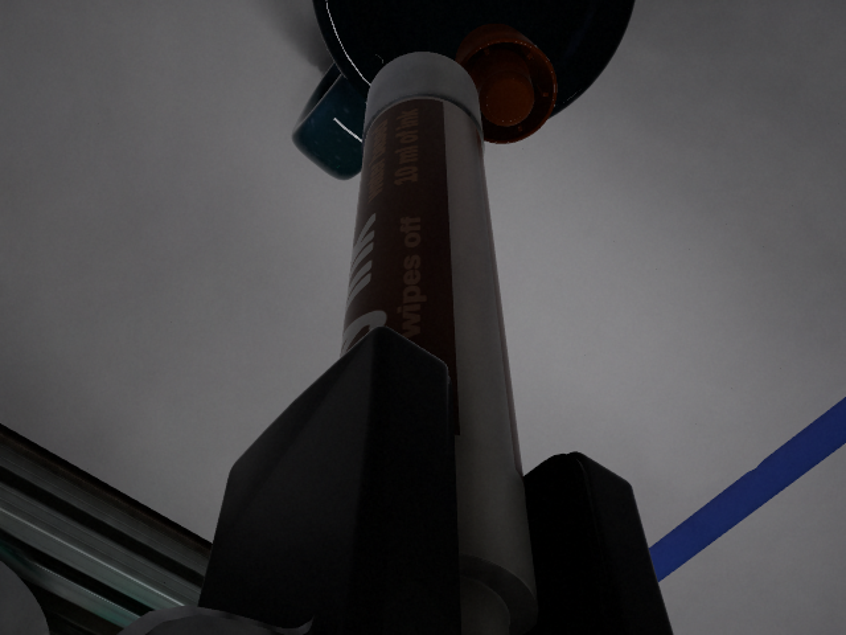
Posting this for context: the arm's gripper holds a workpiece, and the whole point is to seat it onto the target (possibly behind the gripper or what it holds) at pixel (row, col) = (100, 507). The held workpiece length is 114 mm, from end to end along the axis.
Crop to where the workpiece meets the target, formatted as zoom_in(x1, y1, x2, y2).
zoom_in(240, 0, 600, 360)
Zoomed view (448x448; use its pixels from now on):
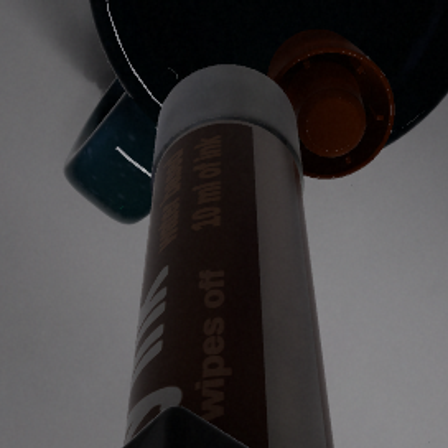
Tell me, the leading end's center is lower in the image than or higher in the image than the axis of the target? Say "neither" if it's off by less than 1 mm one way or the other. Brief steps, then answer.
Leading end at (227, 131), target at (332, 125)
Gap along the axis ≈ 3.3 mm
Pushed straight on, it lands at (227, 124)
Its miss has a component of 0.8 px toward the top of the picture
Scale that way ≈ 7.6 px/mm
Offset = 0.8 / 7.6 = 0.1 mm
So: neither
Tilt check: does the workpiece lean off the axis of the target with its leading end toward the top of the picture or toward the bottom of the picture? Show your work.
Leading end at (227, 131)
50 mm back along its center line: (228, 358)
If it were straight, that would be at (227, 279)
The difference has a component of 82.2 px toward the bottom of the picture
At about 10.18 px/mm, that's 82.2 / 10.18 = 8.1 mm
Its back end leans asin(8.1 / 50) = 9° that way, so its leading end points toward the top of the picture
So: up
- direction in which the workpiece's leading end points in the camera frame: [0.00, -0.61, 0.79]
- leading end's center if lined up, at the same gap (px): (334, 132)
